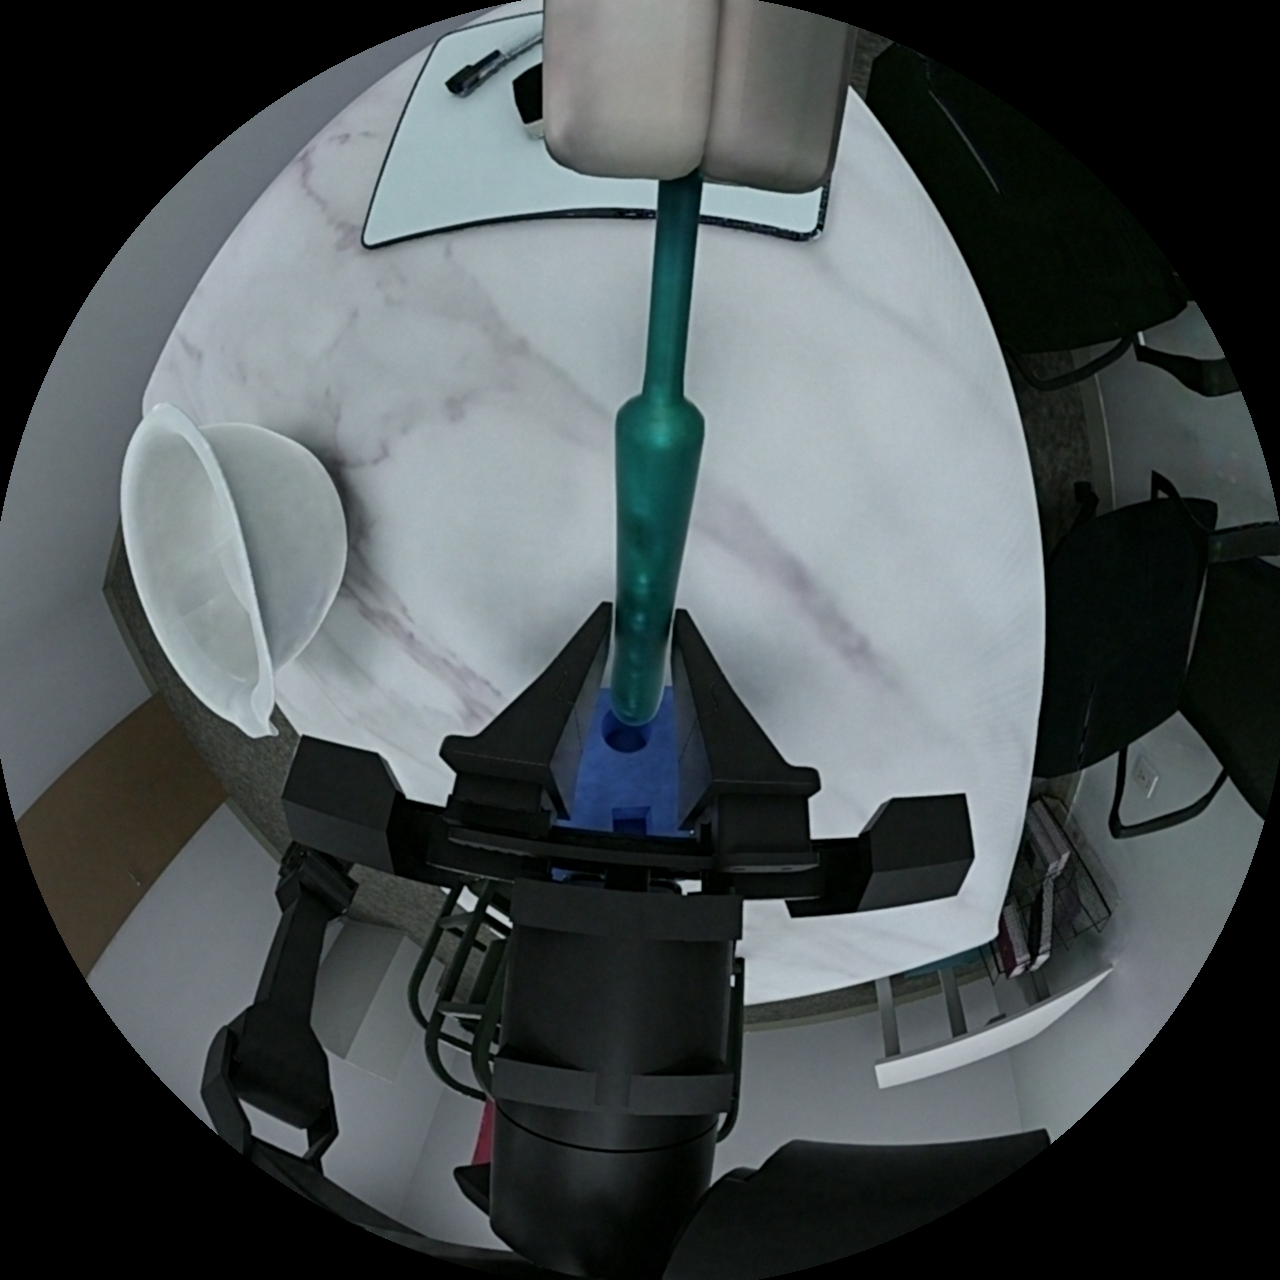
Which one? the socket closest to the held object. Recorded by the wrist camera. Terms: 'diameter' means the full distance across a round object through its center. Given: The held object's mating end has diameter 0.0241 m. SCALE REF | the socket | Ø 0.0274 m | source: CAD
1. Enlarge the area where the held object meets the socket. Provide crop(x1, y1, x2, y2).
crop(520, 580, 710, 770)
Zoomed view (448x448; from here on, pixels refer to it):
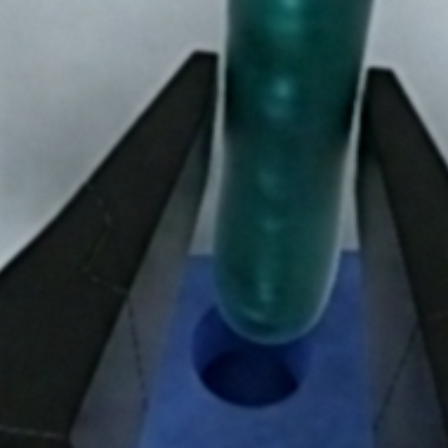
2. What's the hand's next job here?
Move the held object 2.6 mm to the left and 3.5 mm toward the viewer. Then guide it straight in.
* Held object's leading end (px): (270, 296)
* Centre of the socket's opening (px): (251, 349)
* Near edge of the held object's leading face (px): (264, 346)
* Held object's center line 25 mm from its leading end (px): (275, 242)
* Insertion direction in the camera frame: [-0.06, 0.54, 0.84]
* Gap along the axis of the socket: 22.0 mm
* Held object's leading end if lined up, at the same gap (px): (255, 310)
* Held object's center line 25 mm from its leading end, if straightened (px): (277, 241)
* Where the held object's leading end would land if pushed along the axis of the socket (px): (265, 336)
